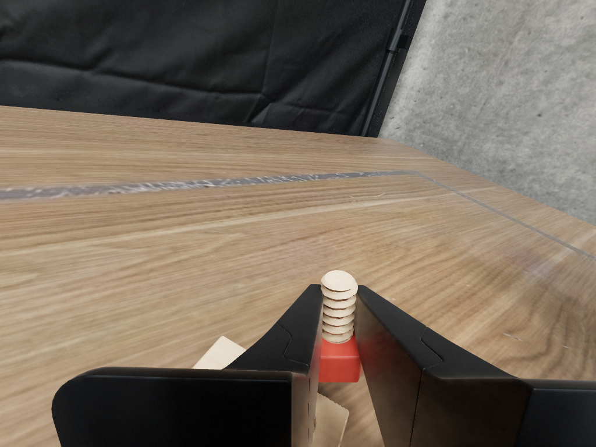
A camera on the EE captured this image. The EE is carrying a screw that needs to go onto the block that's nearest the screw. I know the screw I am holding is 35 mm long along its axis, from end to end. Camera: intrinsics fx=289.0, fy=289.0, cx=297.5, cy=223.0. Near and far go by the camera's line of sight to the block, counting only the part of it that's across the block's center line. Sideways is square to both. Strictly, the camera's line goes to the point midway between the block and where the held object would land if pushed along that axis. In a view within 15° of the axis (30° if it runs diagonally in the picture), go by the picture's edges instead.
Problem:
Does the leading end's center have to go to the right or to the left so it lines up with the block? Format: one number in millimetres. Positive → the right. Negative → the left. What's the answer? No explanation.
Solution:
-17.6
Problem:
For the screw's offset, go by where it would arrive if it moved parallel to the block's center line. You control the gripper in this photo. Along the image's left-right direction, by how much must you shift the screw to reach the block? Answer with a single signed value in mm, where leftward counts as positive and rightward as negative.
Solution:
+17.6 mm
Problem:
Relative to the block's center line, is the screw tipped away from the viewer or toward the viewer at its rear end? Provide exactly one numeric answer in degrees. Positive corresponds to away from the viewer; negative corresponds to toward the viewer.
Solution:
1
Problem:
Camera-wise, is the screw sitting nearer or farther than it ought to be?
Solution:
farther
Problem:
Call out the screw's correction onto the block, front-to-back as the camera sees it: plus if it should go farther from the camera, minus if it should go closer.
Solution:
-17.9 mm
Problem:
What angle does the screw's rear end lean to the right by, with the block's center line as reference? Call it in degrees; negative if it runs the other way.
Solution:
-14
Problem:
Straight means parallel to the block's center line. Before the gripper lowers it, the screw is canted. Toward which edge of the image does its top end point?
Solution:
Left
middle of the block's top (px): (265, 397)
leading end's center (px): (334, 355)
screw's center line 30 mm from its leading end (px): (338, 290)
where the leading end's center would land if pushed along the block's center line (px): (323, 378)
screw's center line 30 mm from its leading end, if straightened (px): (360, 298)
